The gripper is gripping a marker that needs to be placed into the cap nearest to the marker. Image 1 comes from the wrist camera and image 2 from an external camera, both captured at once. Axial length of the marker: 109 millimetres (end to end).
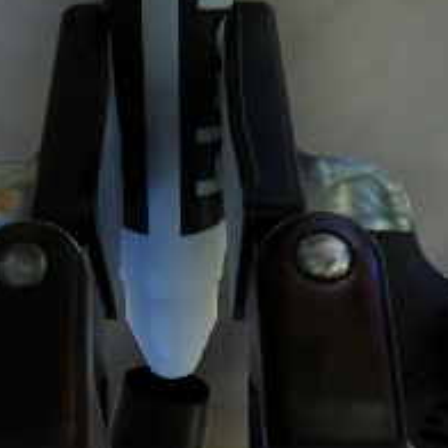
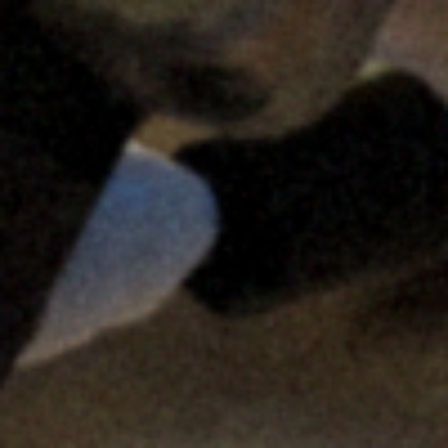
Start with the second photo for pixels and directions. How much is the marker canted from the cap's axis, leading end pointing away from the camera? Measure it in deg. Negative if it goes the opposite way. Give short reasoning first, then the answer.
Leading end at (175, 217)
10 mm back along its center line: (106, 229)
If it were straight, that would be at (82, 249)
The difference has a component of 24.0 px toward the camera
At about 8.0 px/mm, that's 24.0 / 8.0 = 3.0 mm
Its tail end leans asin(3.0 / 10) = 17° that way, so its leading end points away from the camera
Answer: +17

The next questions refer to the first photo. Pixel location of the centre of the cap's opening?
(167, 384)

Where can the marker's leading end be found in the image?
(172, 362)

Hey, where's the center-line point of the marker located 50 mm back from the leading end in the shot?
(167, 66)

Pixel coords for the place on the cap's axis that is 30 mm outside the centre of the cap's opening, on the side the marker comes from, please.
(199, 216)

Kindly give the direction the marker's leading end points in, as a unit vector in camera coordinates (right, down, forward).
[-0.01, 0.87, 0.50]

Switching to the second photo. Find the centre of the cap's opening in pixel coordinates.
(219, 230)

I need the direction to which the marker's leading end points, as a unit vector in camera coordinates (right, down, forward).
[0.68, -0.10, 0.72]

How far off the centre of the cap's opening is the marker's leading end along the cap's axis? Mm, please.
5.5 mm

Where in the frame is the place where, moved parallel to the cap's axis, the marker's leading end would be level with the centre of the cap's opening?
(223, 200)

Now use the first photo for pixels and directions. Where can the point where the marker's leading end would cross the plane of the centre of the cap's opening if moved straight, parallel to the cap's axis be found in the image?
(167, 392)

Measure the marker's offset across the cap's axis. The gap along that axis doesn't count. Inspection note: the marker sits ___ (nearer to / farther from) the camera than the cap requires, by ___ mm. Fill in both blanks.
Nearer to, 2.7 mm
